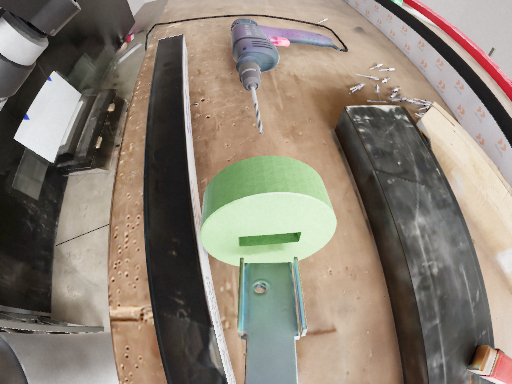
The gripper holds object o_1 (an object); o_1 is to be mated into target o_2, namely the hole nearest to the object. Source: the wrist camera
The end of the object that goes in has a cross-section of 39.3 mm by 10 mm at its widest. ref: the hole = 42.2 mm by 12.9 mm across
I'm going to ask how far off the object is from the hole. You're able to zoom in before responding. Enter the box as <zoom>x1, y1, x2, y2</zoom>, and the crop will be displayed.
<zoom>130, 164, 350, 384</zoom>
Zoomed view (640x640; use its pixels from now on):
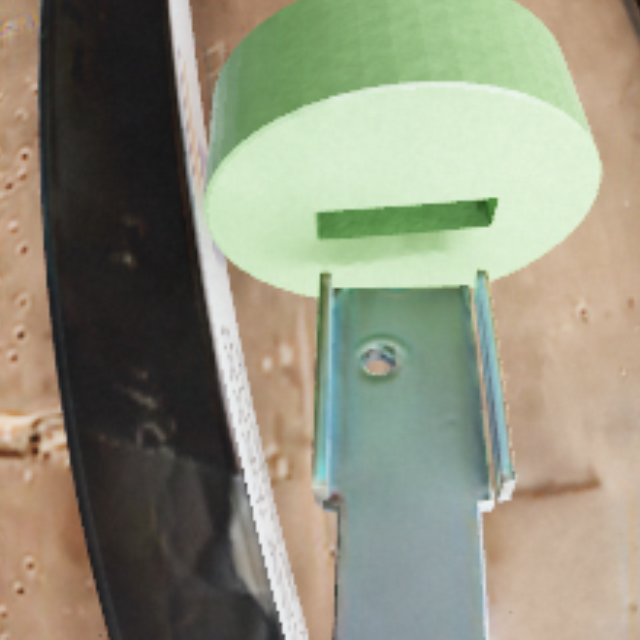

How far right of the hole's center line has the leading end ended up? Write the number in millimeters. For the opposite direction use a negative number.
-2.6

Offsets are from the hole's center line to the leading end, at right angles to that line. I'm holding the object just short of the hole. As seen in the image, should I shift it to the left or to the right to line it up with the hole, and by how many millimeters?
To the right, 2.6 mm

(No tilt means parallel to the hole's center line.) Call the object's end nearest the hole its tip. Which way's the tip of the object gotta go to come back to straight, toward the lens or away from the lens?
Toward

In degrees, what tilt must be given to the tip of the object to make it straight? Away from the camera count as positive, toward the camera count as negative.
-14°

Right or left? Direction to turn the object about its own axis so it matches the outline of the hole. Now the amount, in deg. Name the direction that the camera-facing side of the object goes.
1° right

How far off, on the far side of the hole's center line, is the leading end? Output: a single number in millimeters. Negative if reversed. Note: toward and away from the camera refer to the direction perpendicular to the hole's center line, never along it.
11.6

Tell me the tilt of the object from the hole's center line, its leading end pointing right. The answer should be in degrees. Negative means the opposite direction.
3

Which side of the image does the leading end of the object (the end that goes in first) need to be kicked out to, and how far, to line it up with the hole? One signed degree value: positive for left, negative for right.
3°

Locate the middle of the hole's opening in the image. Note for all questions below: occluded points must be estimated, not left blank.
(406, 220)

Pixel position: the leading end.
(402, 281)

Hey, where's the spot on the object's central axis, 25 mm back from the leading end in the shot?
(406, 370)

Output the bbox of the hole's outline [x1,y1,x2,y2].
[312, 197, 499, 240]

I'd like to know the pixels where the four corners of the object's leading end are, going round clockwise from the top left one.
(319, 270), (485, 264), (482, 291), (322, 296)

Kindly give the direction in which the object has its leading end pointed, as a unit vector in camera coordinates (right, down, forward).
[0.01, -0.55, 0.83]

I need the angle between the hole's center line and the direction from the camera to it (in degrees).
59

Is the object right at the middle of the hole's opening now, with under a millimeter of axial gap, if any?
no

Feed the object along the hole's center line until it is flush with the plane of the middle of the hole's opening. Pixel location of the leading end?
(398, 245)

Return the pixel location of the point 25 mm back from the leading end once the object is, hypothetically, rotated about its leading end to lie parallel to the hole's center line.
(414, 380)

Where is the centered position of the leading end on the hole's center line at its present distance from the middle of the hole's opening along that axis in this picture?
(411, 258)
